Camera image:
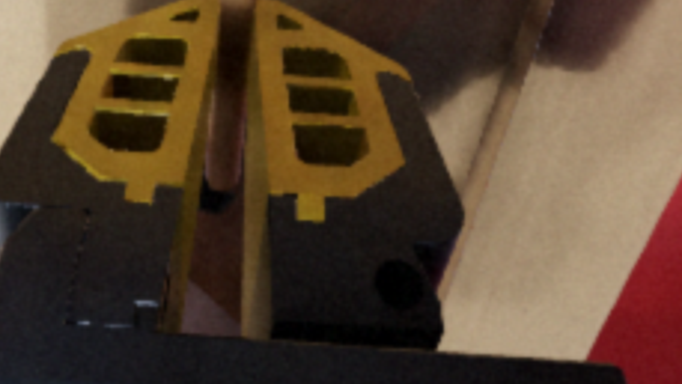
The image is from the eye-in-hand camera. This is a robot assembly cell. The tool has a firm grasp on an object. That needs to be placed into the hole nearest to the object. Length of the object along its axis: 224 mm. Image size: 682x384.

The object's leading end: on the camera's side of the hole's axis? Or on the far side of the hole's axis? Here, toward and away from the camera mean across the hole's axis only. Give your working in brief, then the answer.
Leading end at (221, 177), hole at (211, 193)
Gap along the axis ≈ 10.1 mm
Pushed straight in, it lands at (218, 205)
Its miss has a component of 11.6 px towards the camera
Scale that way ≈ 3.82 px/mm
Offset = 11.6 / 3.82 = 3.0 mm
Answer: Camera's side
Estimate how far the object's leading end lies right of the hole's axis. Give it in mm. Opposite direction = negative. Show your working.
Leading end at (221, 177), hole at (211, 193)
Gap along the axis ≈ 10.1 mm
Pushed straight in, it lands at (218, 205)
Its miss has a component of 8.9 px right
Scale that way ≈ 4.36 px/mm
Offset = 8.9 / 4.36 = 2.0 mm
Answer: 2.0
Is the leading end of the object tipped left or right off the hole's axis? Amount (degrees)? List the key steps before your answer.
Leading end at (221, 177)
30 mm back along its center line: (230, 81)
If it were straight, that would be at (232, 82)
The difference has a component of 2.1 px left
At about 4.92 px/mm, that's 2.1 / 4.92 = 0.4 mm
Its tail end leans asin(0.4 / 30) = 1° that way, so its leading end points right
Answer: Right, 1 degree
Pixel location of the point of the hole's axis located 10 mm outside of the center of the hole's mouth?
(214, 165)
